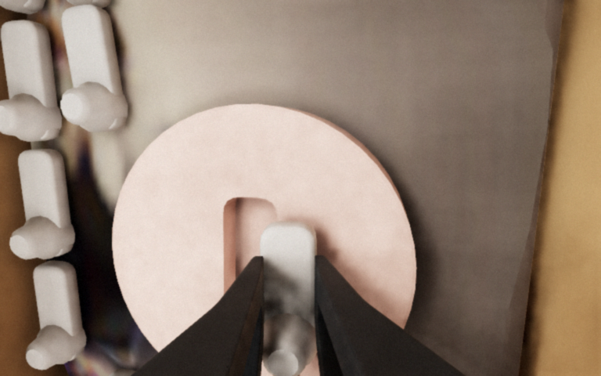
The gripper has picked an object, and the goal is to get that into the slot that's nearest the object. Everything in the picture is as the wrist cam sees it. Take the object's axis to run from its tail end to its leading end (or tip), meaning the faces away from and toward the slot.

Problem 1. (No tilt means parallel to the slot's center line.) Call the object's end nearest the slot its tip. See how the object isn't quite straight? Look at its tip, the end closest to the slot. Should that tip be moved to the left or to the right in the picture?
Right

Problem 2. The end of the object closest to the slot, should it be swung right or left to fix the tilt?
It should be swung right.

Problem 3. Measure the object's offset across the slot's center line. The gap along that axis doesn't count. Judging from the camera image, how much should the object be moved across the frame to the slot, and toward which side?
15.5 mm toward the left

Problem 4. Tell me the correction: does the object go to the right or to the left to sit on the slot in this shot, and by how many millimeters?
To the left, 15.5 millimeters

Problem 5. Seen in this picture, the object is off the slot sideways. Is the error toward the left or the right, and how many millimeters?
Toward the right, 15.5 mm

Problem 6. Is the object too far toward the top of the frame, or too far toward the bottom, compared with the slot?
Too far toward the bottom
